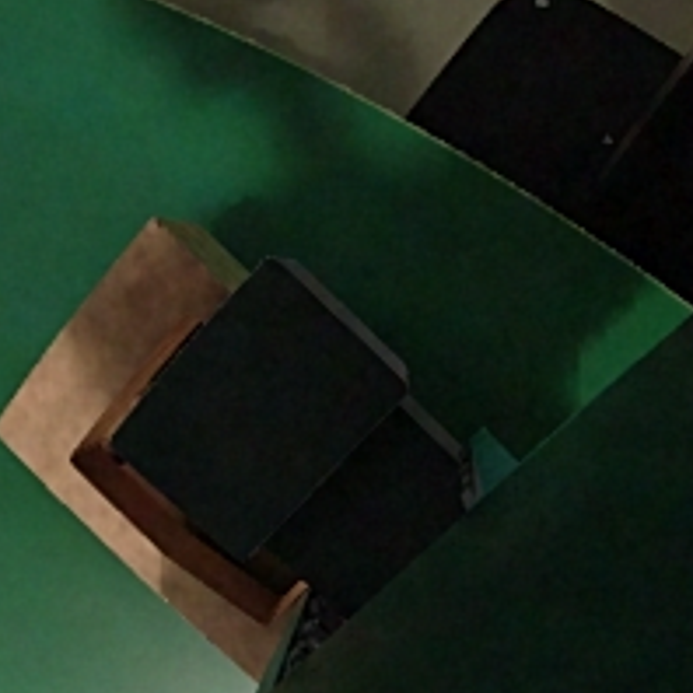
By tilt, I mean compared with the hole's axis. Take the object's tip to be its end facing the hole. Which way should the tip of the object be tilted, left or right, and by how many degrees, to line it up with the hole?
Right, 5 degrees
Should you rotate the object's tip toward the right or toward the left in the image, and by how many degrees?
Toward the right, 5°
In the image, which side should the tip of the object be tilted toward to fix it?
Right
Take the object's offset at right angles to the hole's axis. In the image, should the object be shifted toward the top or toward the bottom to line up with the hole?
Toward the bottom
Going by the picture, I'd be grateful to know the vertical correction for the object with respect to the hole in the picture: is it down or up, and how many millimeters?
Down, 11.9 mm
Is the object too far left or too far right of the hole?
right
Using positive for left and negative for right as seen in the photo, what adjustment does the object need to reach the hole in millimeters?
+25.9 mm
